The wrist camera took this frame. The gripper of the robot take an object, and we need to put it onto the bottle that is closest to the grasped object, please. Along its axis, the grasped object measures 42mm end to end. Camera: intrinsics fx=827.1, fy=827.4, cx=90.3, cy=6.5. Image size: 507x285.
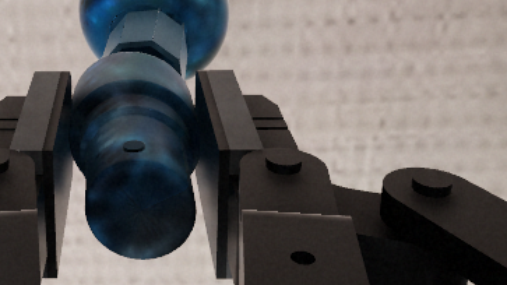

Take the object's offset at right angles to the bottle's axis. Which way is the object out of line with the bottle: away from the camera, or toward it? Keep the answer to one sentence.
It is out of line toward the camera.
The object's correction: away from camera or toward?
Away from the camera.
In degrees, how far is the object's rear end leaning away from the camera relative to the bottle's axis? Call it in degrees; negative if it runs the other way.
-9
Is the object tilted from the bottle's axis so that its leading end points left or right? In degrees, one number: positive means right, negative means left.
-5
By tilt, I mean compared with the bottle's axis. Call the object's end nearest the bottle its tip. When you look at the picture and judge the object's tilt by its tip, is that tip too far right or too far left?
The tip is too far left.
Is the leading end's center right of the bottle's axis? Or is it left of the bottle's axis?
left
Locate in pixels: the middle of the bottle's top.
[141, 78]
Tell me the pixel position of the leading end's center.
[132, 106]
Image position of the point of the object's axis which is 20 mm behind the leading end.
[132, 149]
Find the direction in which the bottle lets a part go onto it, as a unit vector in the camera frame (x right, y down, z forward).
[0.15, -0.40, 0.90]
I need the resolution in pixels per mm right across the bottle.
4.6
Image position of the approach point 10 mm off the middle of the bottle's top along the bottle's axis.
[137, 101]
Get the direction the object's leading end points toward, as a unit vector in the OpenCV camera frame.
[0.04, -0.27, 0.96]
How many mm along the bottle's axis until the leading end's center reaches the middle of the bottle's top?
15.2 mm
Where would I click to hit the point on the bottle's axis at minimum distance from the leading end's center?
[134, 114]
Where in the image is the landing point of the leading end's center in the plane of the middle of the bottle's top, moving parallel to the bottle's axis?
[139, 71]
